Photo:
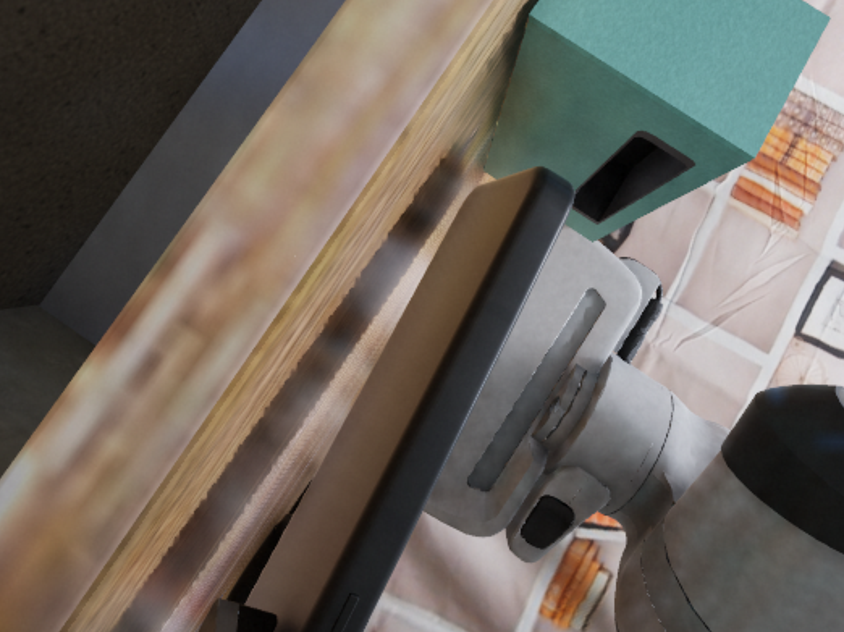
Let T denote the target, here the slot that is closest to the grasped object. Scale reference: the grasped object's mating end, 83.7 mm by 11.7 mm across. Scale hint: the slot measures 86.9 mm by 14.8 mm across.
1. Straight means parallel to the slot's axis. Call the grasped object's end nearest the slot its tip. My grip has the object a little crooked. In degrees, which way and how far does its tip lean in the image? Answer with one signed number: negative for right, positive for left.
5°

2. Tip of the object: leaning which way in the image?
Left

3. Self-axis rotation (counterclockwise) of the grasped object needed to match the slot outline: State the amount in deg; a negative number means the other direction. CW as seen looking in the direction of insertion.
+13

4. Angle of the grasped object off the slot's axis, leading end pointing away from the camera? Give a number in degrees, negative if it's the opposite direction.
-2

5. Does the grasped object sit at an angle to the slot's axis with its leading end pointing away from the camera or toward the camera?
Toward
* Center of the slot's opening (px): [613, 187]
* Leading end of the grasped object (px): [518, 183]
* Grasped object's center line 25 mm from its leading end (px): [481, 253]
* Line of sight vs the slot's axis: 71 deg

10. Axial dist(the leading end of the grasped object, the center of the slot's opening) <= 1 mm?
No
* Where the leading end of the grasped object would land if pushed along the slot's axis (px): [543, 145]
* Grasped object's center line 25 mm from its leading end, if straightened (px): [475, 248]
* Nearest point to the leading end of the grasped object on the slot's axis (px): [590, 227]
